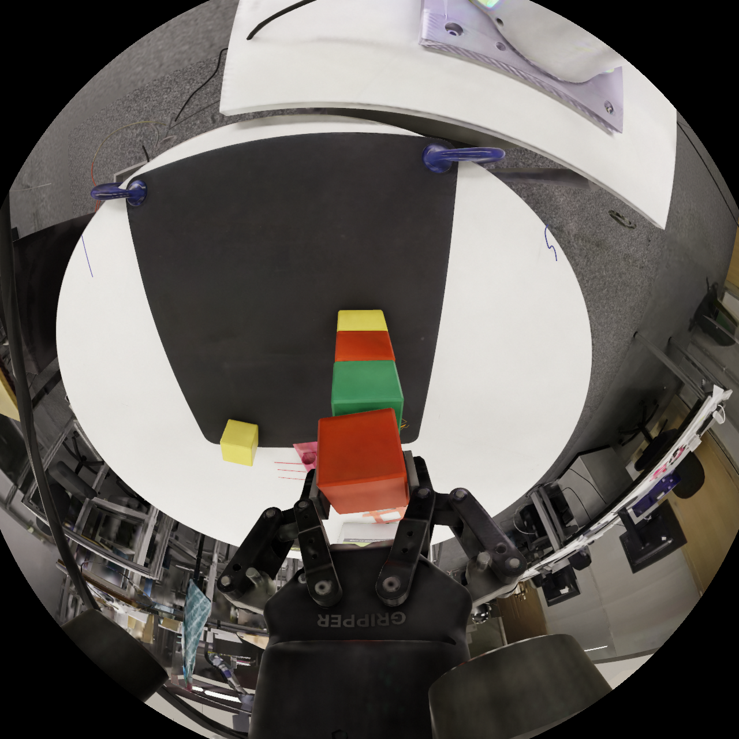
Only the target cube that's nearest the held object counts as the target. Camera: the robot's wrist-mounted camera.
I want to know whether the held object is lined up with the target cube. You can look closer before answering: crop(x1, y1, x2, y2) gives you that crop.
crop(250, 350, 420, 520)
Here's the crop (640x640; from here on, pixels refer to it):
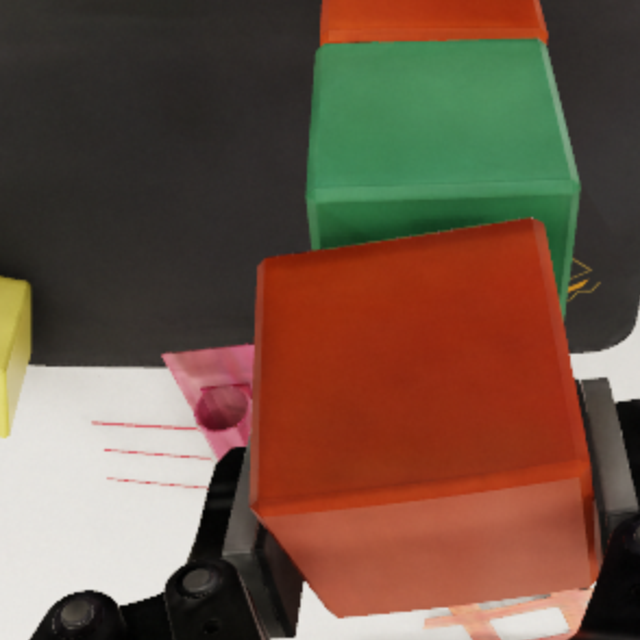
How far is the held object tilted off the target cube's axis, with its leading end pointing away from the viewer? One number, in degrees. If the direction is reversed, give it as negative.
-5
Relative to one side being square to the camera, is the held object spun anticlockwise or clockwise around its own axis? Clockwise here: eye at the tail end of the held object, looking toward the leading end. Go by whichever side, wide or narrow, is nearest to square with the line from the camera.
anticlockwise
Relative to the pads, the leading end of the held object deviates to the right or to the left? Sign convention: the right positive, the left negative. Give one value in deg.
-1
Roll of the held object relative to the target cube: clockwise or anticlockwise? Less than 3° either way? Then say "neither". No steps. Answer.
anticlockwise
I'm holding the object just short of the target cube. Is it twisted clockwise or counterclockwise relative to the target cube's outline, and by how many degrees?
Counterclockwise, 10 degrees.
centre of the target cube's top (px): (444, 286)
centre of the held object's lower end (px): (421, 314)
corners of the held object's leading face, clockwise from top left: (257, 252), (539, 209), (560, 364), (325, 398)
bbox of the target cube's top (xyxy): [309, 188, 579, 367]
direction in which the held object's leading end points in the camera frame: [-0.08, -0.65, 0.75]
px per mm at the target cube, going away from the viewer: 3.5
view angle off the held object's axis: 54°
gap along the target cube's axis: 7.3 mm
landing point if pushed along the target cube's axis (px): (419, 286)
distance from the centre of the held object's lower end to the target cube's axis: 4.9 mm
